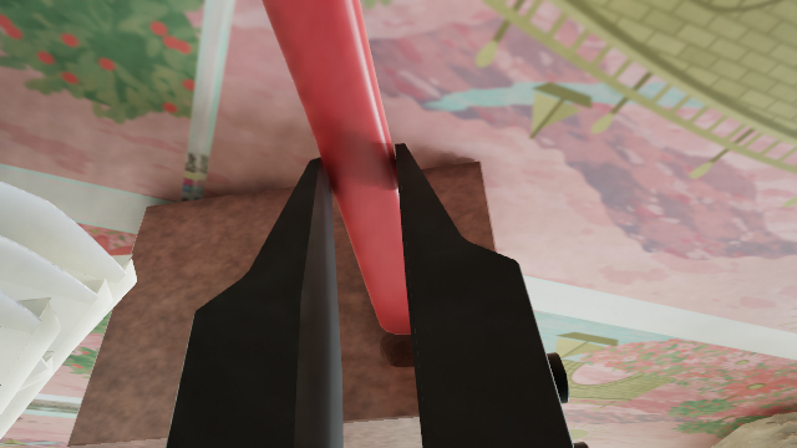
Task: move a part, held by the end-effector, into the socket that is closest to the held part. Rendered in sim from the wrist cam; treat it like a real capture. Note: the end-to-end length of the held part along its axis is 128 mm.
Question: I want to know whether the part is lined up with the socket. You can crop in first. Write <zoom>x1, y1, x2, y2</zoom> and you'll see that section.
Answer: <zoom>320, 220, 520, 420</zoom>
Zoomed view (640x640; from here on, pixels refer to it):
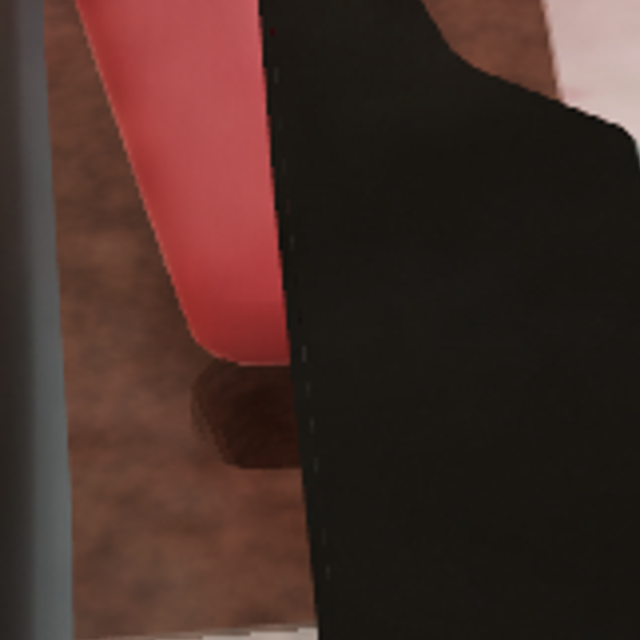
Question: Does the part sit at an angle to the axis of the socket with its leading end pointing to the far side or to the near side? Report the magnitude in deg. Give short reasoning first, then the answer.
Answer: Leading end at [289, 351]
30 mm back along its center line: [231, 158]
If it were straight, that would be at [226, 160]
The difference has a component of 0.1 px to the near side
At about 12.39 px/mm, that's 0.1 / 12.39 = 0.0 mm
Its tail end leans asin(0.0 / 30) = 0° that way
Answer: 0°
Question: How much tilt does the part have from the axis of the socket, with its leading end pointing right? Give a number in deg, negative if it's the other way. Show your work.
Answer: Leading end at [289, 351]
30 mm back along its center line: [231, 158]
If it were straight, that would be at [226, 160]
The difference has a component of 6.0 px right
At about 14.78 px/mm, that's 6.0 / 14.78 = 0.4 mm
Its tail end leans asin(0.4 / 30) = 1° that way, so its leading end points left
Answer: -1
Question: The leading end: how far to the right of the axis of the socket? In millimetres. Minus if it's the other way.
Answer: -0.4
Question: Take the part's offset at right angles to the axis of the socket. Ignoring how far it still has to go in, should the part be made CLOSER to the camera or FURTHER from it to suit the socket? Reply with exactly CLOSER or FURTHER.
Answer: CLOSER
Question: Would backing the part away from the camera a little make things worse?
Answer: Yes
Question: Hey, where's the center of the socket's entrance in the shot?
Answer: [310, 399]
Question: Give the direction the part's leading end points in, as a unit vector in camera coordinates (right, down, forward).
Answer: [0.15, 0.60, 0.79]
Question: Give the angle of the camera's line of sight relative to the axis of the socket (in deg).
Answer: 25°
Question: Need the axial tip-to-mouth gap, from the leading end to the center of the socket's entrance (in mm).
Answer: 1.5 mm
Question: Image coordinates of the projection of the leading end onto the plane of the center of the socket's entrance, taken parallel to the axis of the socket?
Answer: [292, 359]
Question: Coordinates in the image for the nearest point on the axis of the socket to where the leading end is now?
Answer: [307, 391]
